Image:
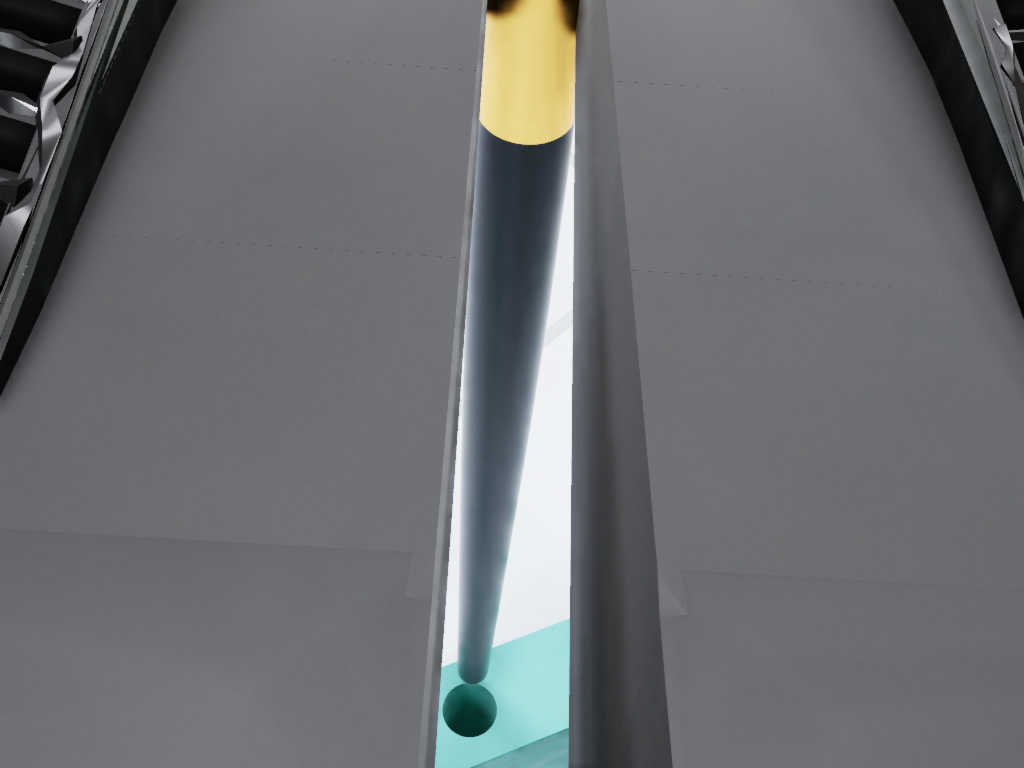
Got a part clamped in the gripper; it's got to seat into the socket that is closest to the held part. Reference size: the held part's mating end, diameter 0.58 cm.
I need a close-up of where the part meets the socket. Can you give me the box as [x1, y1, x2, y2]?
[380, 588, 560, 768]
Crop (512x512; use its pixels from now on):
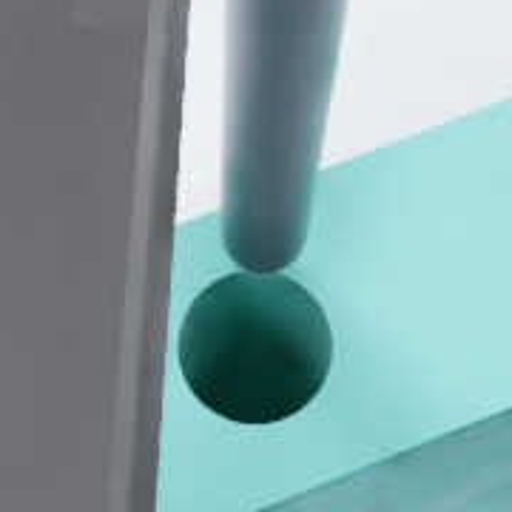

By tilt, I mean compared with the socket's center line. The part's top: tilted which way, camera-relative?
Away from the camera.

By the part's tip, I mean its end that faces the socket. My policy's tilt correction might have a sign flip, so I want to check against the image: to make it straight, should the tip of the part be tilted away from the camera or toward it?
The tip should be tilted away from the camera.

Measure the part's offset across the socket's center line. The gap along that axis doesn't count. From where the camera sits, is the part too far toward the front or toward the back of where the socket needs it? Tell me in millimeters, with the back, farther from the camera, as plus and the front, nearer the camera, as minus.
+4.4 mm

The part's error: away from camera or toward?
Away from the camera.
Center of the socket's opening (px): (255, 346)
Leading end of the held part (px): (262, 246)
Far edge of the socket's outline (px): (265, 270)
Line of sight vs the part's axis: 22 degrees
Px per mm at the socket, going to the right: 19.1
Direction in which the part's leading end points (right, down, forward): [-0.06, 0.58, 0.81]
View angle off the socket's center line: 16 degrees
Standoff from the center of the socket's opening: 3.0 mm
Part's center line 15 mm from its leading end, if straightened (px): (274, 153)
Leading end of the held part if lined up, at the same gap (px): (257, 330)
